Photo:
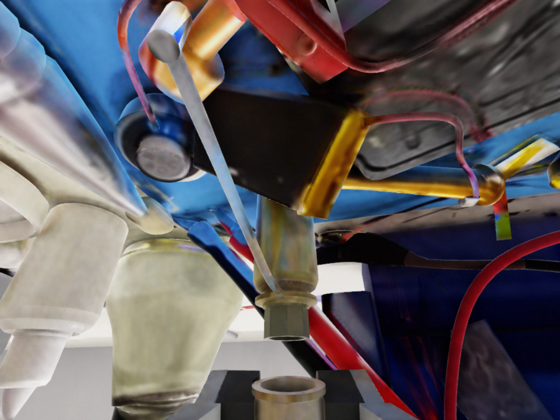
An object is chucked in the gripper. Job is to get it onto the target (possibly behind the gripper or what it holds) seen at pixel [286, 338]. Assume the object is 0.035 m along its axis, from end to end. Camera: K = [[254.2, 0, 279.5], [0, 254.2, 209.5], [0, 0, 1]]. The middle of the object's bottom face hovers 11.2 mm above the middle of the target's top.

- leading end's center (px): (288, 384)
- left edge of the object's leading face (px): (252, 384)
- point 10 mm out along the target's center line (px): (287, 378)
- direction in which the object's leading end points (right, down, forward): [-0.01, -0.93, 0.38]
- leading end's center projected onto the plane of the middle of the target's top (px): (287, 337)
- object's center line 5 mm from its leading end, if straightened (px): (288, 407)
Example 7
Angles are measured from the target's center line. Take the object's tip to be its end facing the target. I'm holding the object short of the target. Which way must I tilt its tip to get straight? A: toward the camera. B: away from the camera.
B
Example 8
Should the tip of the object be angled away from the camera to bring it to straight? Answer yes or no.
yes
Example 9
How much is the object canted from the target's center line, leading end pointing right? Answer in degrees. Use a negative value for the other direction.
0
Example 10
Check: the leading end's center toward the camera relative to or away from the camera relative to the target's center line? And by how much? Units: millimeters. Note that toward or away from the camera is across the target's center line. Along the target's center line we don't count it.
Unclear from this view: somewhere between 6.0 mm toward and 5.0 mm away. A closer look or another angle would help.
